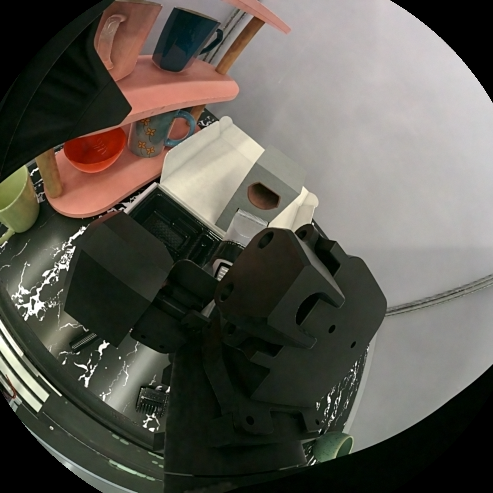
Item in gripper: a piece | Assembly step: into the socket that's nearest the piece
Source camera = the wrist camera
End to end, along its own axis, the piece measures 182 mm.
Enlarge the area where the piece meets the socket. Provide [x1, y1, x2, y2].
[170, 150, 360, 340]
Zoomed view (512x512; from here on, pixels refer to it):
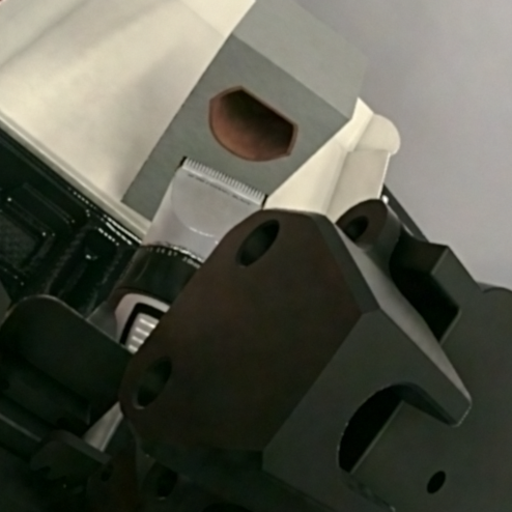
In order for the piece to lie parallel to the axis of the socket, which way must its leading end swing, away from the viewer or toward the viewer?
away
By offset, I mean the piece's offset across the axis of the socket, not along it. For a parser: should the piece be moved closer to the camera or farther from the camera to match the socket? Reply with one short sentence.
It should be moved closer to the camera.
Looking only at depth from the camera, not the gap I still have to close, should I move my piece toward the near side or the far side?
Toward the near side.
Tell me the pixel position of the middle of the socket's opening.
[250, 126]
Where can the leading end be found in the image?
[226, 174]
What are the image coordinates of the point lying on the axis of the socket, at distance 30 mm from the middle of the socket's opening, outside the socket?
[230, 165]
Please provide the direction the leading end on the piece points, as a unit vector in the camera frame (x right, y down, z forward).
[0.36, -0.77, 0.53]
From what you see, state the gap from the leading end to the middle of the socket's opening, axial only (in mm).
31.9 mm
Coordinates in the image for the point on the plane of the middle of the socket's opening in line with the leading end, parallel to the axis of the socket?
[248, 133]
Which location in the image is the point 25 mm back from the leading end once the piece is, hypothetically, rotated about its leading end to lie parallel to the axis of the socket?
[207, 212]
